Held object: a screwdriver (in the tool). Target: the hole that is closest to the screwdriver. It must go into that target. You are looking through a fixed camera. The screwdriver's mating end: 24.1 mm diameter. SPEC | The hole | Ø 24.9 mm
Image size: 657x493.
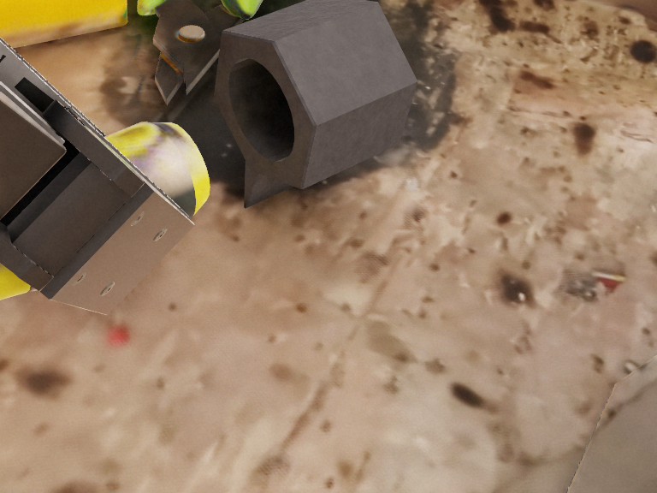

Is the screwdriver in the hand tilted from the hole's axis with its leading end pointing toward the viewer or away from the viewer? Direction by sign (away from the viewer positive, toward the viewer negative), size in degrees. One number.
-0.8
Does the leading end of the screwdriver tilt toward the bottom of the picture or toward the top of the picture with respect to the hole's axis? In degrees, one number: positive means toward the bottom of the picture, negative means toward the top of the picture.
-1.2
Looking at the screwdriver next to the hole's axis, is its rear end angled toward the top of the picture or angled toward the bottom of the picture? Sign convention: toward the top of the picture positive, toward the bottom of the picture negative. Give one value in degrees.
-1.2
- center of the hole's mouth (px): (260, 110)
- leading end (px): (190, 160)
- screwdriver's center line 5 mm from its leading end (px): (171, 169)
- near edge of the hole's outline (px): (287, 99)
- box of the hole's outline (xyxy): [228, 57, 294, 161]
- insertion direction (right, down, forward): [0.77, -0.39, 0.50]
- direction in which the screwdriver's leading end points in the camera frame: [0.77, -0.41, 0.49]
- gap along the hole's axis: 21.0 mm
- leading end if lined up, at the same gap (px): (184, 142)
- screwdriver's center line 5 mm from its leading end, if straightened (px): (171, 168)
